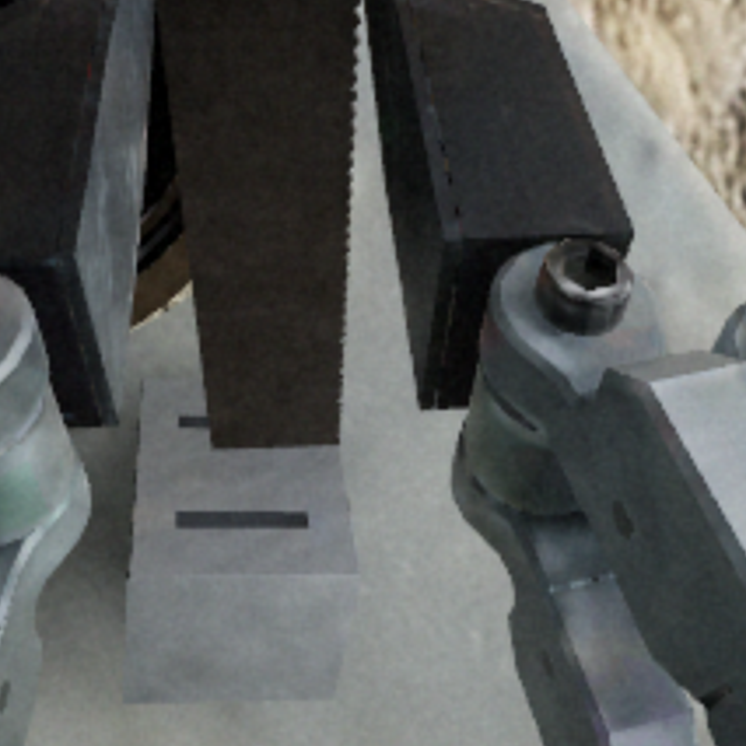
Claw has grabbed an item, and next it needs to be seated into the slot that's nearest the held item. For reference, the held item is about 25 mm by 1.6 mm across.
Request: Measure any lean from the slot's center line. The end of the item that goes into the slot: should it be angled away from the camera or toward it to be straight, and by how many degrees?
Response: Toward the camera, 13°

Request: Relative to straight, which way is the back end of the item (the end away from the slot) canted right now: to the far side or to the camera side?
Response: Camera side

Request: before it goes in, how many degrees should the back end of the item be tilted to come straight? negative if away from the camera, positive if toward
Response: -13°

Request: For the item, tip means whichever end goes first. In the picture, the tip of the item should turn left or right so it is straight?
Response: left

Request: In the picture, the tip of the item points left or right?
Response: right

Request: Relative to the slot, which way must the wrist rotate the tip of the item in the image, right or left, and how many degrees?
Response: Left, 6 degrees

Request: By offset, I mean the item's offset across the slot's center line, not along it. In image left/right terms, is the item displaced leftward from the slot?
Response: No
